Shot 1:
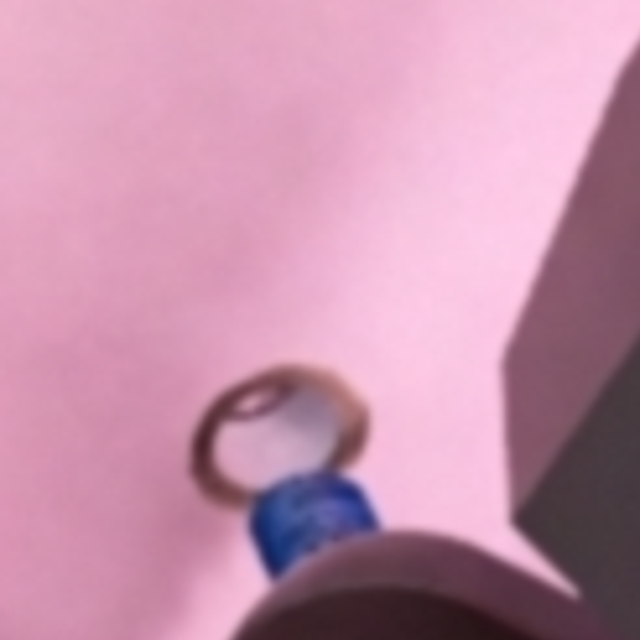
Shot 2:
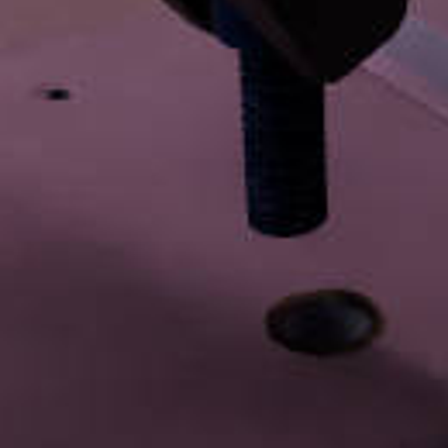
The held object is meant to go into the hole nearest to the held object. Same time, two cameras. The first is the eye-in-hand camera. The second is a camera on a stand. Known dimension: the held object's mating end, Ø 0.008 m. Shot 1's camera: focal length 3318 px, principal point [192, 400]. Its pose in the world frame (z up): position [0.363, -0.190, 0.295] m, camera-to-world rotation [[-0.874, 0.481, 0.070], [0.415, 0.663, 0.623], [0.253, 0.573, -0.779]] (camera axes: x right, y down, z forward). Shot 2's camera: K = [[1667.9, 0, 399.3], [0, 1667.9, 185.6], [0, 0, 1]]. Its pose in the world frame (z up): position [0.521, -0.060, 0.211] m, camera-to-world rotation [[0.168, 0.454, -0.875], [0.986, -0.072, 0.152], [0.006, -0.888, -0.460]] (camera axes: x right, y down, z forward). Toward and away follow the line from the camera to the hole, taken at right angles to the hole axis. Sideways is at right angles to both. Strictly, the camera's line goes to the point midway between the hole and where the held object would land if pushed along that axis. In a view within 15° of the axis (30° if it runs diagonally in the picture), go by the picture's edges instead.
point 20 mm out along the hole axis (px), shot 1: [364, 621]

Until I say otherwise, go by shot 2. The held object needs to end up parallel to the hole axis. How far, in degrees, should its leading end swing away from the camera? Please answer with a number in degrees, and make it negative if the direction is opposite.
-1
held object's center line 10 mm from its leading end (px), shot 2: [284, 127]
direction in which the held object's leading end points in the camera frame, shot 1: [-0.24, -0.57, 0.78]

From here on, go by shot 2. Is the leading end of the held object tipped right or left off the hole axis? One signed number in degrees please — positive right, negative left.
0
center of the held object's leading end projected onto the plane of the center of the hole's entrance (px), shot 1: [256, 406]
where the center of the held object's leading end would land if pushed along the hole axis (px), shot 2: [290, 325]
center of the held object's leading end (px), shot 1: [308, 516]
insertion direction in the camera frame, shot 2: [-0.01, 0.89, 0.46]
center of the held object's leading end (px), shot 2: [287, 217]
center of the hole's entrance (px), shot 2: [325, 321]
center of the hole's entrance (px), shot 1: [279, 440]
